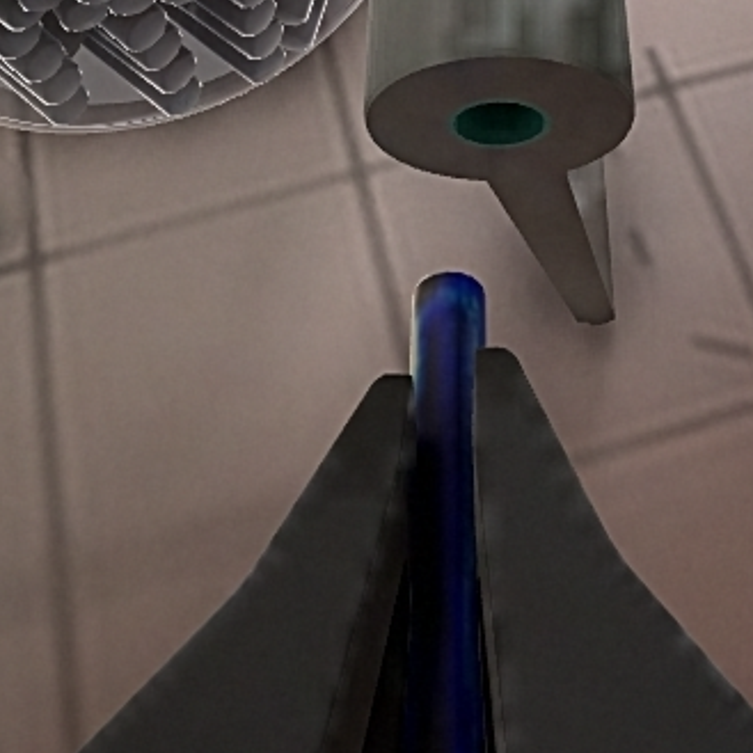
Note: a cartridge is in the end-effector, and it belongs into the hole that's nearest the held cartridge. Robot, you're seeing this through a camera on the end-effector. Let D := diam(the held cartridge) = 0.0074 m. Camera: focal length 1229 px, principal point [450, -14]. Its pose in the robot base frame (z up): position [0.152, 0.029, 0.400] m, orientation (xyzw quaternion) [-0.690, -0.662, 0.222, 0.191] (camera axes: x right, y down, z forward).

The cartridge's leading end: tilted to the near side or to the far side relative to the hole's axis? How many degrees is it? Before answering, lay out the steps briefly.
If it were straight, the cartridge would be seen about 70° from end-on
It's seen about 56° from end-on
Its tail end leans 70 - 56 = 14° to the near side, so its leading end points to the far side
Answer: Far side, 14 degrees
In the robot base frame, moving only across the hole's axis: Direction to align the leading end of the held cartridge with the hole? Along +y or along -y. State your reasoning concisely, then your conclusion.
Move right ≈ 5.2 mm, along [0.03, 1.00, -0.03]
Move to the far side ≈ -13.6 mm, along [0.00, -0.03, -1.00]
y: 5.2 × 1.0 + -13.6 × -0.03 = 5.6 mm
Answer: +y
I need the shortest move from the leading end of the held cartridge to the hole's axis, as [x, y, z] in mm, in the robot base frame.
[0.1, 5.6, 13.4]
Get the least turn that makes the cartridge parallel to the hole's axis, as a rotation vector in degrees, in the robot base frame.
[0, 14, -1]
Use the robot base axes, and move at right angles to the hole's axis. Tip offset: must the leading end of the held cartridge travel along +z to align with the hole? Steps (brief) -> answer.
Move right ≈ 5.2 mm, along [0.03, 1.00, -0.03]
Move to the far side ≈ -13.6 mm, along [0.00, -0.03, -1.00]
z: 5.2 × -0.03 + -13.6 × -1.0 = 13.4 mm
Answer: Yes
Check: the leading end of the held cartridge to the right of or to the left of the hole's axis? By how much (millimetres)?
Left, 5.2 mm
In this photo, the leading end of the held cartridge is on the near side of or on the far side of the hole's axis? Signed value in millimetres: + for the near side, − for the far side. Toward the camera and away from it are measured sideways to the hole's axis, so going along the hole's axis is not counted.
-13.6
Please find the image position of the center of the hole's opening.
[499, 124]
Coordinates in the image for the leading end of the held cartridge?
[449, 289]
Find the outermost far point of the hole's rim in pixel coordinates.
[498, 145]
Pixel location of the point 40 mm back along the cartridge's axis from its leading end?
[447, 728]
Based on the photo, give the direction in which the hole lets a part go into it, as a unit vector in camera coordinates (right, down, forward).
[0.00, -0.83, 0.56]
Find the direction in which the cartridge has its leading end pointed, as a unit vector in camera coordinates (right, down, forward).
[0.00, -0.66, 0.75]
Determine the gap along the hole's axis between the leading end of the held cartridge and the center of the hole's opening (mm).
11.7 mm
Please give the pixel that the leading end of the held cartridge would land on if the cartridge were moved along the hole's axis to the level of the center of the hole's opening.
[449, 183]
